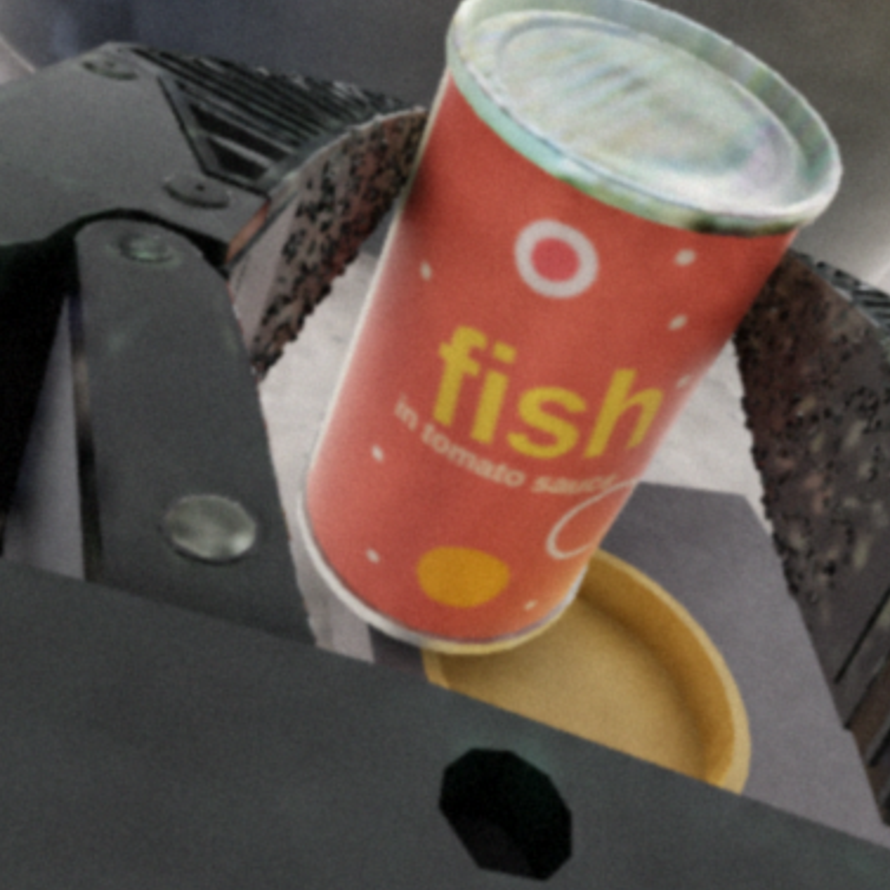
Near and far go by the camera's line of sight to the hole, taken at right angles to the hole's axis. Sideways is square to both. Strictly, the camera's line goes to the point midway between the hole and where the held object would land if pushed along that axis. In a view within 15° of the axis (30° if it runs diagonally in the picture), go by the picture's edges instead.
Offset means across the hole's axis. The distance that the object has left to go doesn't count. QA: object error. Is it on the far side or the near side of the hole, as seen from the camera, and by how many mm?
Far side, 6.5 mm

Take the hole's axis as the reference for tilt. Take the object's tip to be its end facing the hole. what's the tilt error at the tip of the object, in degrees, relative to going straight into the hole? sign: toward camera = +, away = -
-12°

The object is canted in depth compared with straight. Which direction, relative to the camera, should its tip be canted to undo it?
Toward the camera

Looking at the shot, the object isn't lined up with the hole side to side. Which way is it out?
Left

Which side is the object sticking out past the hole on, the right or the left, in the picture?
left

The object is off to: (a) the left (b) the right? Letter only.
a
